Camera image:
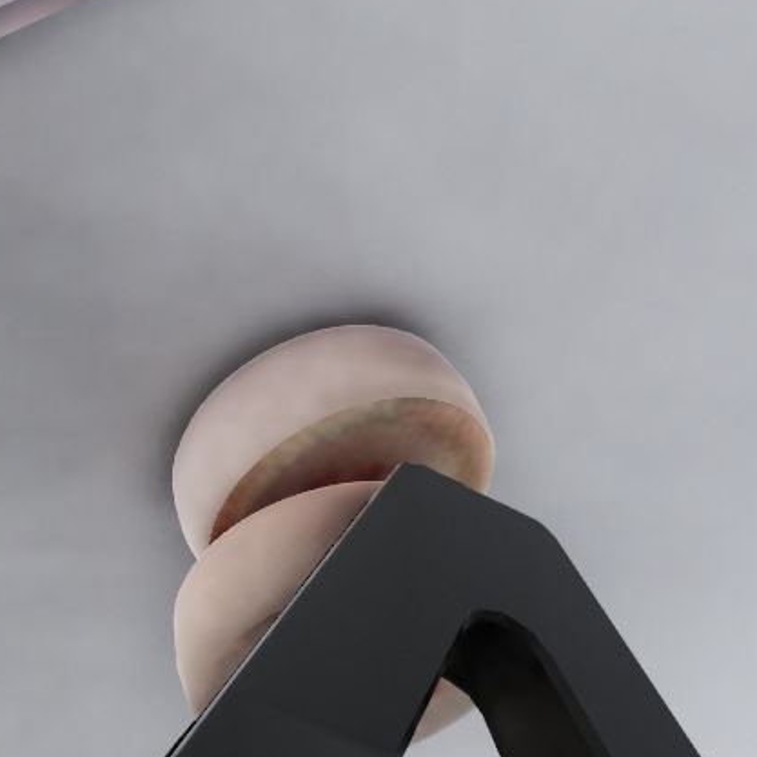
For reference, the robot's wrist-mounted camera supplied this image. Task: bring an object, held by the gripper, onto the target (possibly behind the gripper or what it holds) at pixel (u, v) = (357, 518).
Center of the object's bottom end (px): [331, 578]
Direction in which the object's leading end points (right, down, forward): [-0.21, -0.68, 0.70]
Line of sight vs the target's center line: 55 degrees
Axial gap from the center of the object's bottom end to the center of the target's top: 3.0 mm
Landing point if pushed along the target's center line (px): [317, 551]
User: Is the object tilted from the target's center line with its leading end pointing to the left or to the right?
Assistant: Right
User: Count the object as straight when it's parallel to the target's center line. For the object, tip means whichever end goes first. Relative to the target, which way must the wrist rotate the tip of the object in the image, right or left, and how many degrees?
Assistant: Left, 8 degrees
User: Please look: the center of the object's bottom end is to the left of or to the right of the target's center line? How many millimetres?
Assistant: 4.1 mm left
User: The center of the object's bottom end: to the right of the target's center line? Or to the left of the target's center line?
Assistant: Left
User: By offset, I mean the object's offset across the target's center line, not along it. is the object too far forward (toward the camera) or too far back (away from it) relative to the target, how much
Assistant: too far back, 1.5 mm
